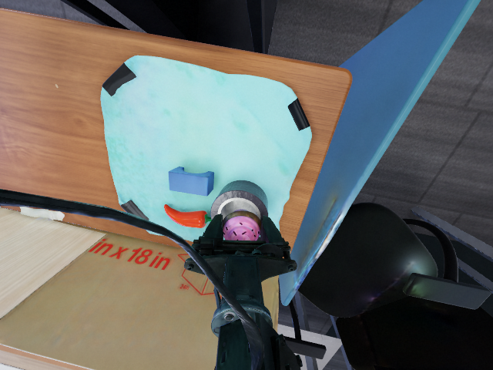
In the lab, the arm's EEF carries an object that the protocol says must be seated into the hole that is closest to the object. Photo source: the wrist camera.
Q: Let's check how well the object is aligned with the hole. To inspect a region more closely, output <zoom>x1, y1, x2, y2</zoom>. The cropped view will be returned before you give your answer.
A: <zoom>180, 160, 280, 260</zoom>
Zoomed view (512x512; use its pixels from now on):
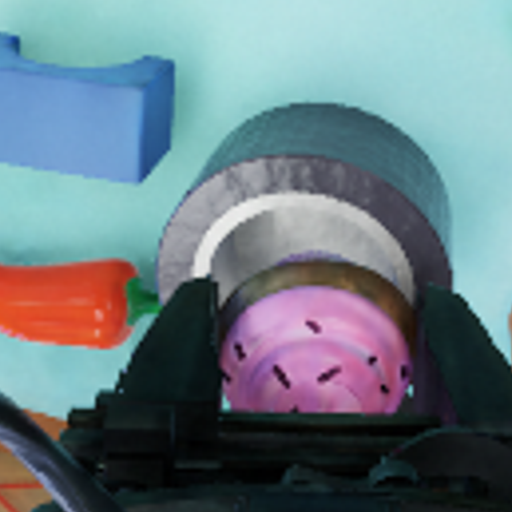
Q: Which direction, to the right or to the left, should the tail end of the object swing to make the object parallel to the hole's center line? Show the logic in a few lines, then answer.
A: Leading end at [314, 297]
30 mm back along its center line: [315, 369]
If it were straight, that would be at [295, 368]
The difference has a component of 19.7 px to the right
At about 4.22 px/mm, that's 19.7 / 4.22 = 4.7 mm
Its tail end leans asin(4.7 / 30) = 9° that way, so its leading end points to the left
Answer: left
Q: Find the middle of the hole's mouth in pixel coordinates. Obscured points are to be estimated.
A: [301, 293]
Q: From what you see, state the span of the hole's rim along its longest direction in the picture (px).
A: 194 px
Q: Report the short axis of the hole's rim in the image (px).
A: 163 px
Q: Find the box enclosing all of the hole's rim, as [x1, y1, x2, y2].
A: [207, 207, 398, 373]
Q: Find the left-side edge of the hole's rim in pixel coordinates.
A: [207, 266]
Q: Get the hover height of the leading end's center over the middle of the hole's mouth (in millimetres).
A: 2.6 mm
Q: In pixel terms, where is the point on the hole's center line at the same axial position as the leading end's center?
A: [300, 298]
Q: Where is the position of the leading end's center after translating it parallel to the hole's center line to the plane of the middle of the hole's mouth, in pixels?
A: [315, 291]
